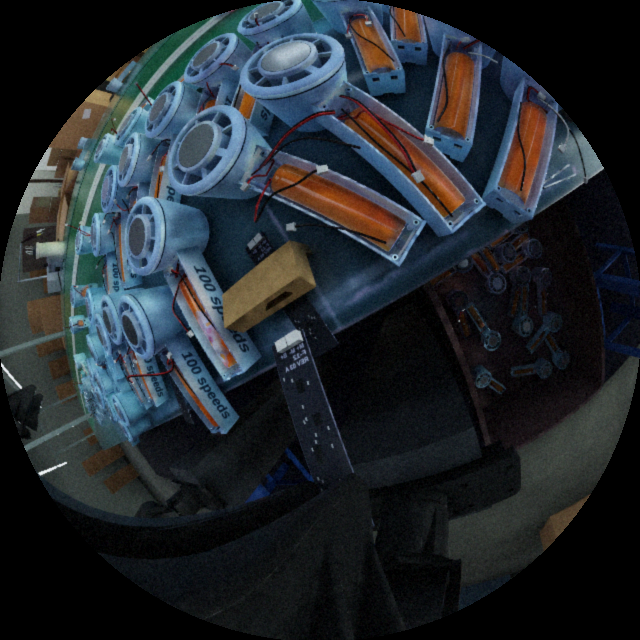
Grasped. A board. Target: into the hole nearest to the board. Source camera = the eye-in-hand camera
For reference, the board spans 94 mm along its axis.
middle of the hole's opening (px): (276, 301)
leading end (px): (283, 337)
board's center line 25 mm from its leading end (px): (299, 388)
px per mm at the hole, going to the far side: 1.0
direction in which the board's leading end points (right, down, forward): [-0.32, -0.84, 0.43]
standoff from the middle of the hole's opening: 23.9 mm
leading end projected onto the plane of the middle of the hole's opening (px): (275, 295)

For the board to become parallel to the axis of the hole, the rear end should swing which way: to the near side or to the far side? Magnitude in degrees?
1.8° to the far side

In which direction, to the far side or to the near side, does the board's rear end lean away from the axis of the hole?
near side

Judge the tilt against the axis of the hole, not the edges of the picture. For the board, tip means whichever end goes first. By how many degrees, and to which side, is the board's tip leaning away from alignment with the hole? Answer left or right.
3.1 degrees, left

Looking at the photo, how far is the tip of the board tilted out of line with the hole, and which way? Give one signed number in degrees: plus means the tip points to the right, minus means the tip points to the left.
-3.1°

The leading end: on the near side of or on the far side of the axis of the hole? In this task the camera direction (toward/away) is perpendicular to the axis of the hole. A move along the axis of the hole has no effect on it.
near side

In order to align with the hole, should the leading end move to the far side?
yes
